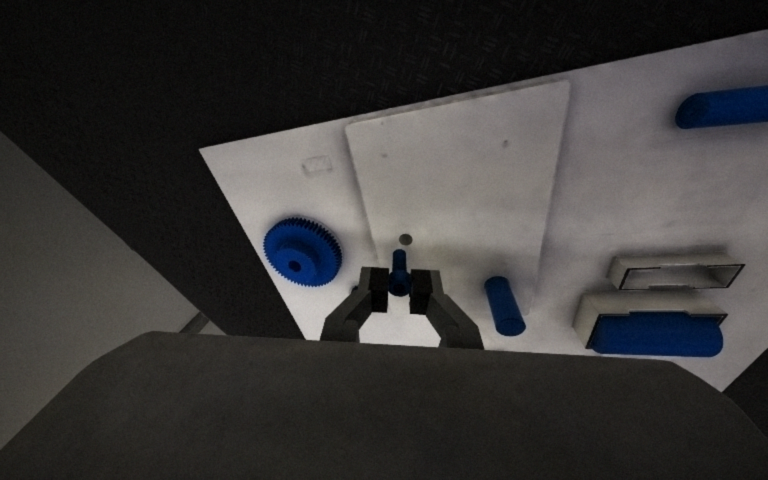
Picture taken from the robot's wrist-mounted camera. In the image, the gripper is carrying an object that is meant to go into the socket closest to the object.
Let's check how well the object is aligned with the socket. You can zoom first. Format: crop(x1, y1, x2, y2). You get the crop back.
crop(330, 200, 430, 300)
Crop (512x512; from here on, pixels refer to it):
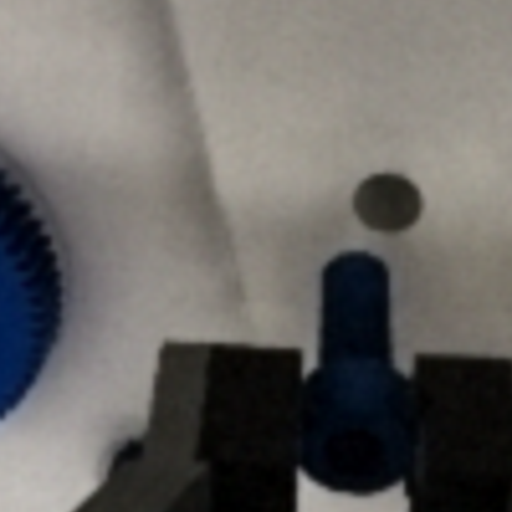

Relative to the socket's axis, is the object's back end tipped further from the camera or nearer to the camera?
Further

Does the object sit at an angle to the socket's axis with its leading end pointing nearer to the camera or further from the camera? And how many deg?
Nearer, 3°

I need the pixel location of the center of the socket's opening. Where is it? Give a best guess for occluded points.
(387, 203)

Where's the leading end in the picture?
(355, 277)

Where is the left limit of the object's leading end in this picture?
(321, 273)

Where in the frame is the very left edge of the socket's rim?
(353, 198)

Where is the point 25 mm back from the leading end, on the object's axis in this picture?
(356, 432)

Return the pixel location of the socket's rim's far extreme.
(382, 232)

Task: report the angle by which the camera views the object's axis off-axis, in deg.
40°

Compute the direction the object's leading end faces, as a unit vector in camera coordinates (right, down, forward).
[0.05, -0.60, 0.80]

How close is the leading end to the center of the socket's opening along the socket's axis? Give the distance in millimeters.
16 mm

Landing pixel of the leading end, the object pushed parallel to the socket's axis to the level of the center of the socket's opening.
(368, 203)

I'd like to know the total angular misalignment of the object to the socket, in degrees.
8°
